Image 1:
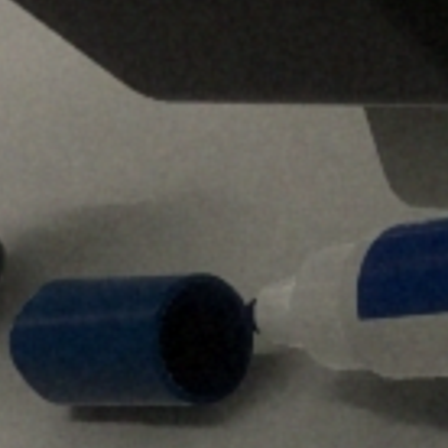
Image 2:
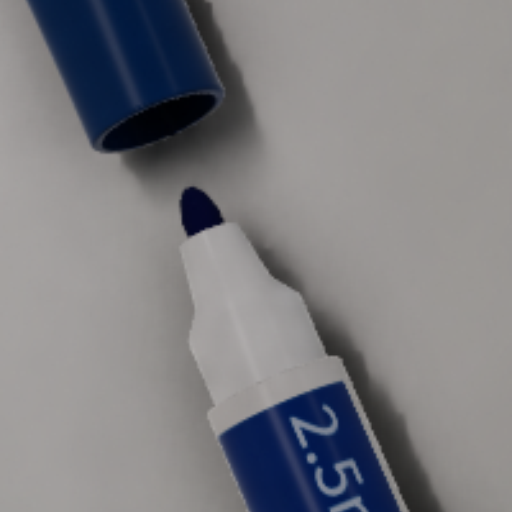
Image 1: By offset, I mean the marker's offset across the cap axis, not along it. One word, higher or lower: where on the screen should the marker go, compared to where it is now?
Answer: lower
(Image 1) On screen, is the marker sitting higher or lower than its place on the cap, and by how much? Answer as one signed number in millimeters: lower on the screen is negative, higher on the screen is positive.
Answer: +2.6 mm
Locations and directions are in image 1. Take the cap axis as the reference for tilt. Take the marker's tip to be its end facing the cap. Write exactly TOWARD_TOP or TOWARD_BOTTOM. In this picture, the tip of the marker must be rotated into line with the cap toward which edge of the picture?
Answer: TOWARD_TOP
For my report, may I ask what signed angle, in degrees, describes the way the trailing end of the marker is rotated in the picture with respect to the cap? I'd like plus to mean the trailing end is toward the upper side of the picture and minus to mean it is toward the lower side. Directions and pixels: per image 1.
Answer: +2.1°
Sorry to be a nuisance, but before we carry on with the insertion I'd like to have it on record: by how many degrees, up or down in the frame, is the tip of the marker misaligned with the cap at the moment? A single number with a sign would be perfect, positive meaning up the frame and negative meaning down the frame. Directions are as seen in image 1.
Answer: -2.1°
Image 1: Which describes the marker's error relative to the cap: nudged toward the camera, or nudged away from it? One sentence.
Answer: It's nudged toward the camera.
